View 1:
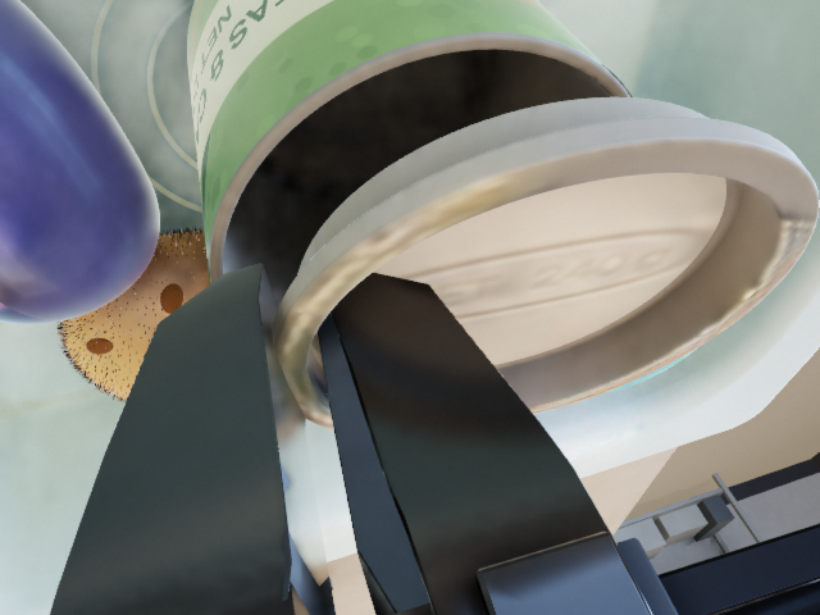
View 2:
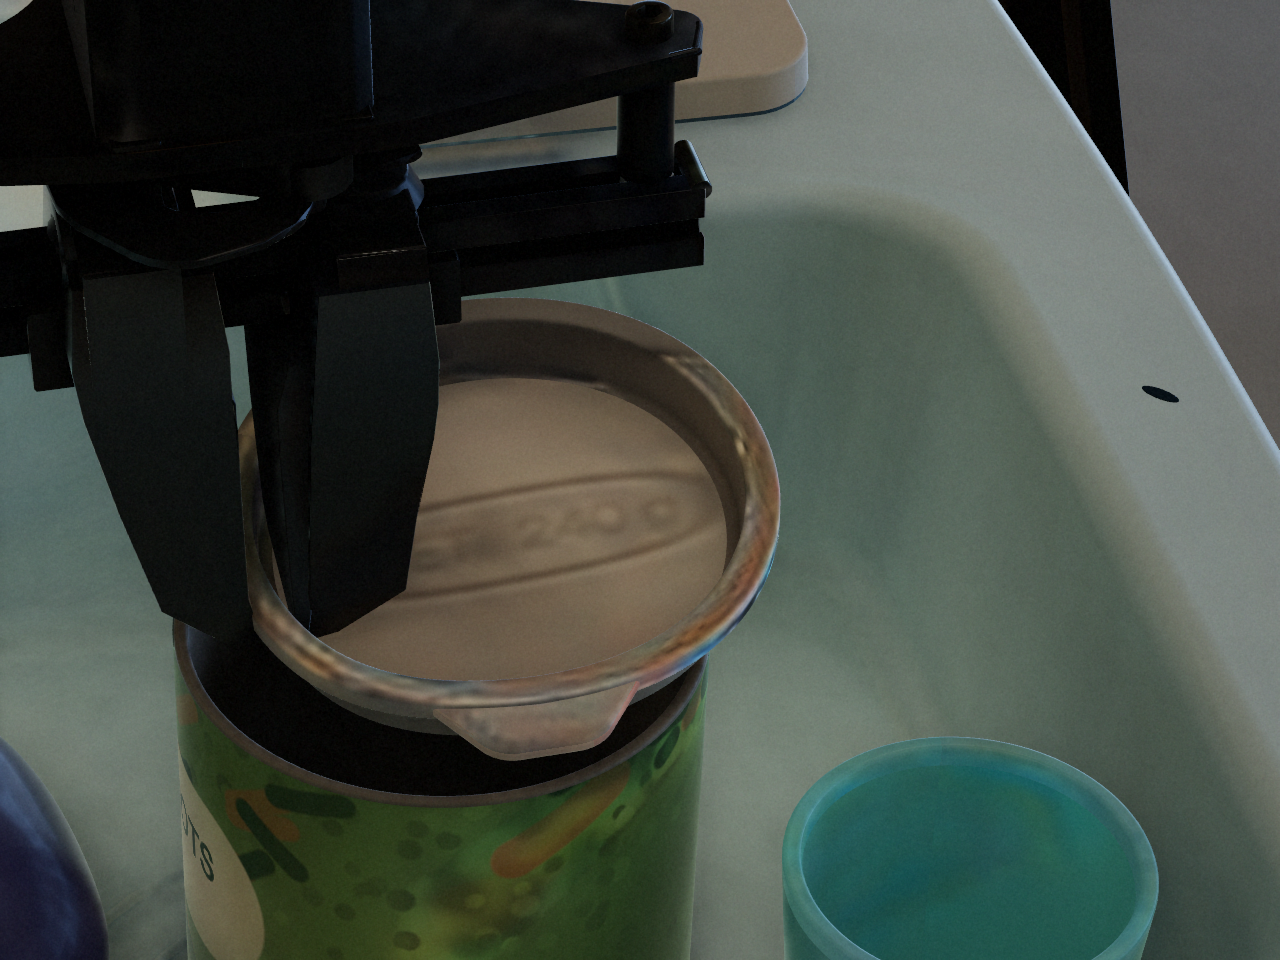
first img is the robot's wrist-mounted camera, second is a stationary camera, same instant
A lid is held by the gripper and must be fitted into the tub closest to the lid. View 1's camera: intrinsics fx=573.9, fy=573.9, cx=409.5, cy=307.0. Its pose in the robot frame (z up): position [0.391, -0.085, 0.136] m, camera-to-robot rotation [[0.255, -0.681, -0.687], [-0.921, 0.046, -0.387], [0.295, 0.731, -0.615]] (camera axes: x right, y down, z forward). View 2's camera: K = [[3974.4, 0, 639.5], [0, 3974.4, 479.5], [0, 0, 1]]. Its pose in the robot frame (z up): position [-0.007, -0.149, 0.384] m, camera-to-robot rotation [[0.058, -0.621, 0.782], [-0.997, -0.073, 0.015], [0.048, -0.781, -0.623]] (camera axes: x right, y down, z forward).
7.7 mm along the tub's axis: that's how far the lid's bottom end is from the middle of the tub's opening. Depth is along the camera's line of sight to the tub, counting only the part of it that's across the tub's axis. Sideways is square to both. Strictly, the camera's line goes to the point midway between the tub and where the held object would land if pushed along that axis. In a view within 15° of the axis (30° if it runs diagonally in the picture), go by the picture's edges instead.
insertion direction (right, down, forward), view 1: [-0.30, -0.73, 0.62]
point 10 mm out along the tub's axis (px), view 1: (467, 309)
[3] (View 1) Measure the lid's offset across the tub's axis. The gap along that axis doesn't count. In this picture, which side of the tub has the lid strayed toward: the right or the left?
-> It has strayed toward the right.
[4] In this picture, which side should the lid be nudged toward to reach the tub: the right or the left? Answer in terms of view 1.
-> It should be nudged toward the left.
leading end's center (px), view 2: (500, 552)
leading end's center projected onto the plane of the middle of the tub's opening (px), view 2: (499, 603)
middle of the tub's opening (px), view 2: (442, 621)
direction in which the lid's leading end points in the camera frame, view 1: [-0.22, -0.84, 0.50]
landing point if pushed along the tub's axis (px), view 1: (490, 235)
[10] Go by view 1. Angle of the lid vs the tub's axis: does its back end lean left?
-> yes
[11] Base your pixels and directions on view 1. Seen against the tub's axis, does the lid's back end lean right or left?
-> left
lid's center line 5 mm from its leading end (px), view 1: (524, 305)
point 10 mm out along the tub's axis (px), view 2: (444, 554)
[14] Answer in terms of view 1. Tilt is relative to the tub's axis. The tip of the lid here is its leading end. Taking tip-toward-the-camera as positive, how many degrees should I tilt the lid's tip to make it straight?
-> -7 degrees
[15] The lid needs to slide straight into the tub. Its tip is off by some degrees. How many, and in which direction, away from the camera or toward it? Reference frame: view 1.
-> 7 degrees, toward the camera.
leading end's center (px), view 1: (512, 273)
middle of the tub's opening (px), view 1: (442, 257)
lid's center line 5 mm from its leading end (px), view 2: (499, 524)
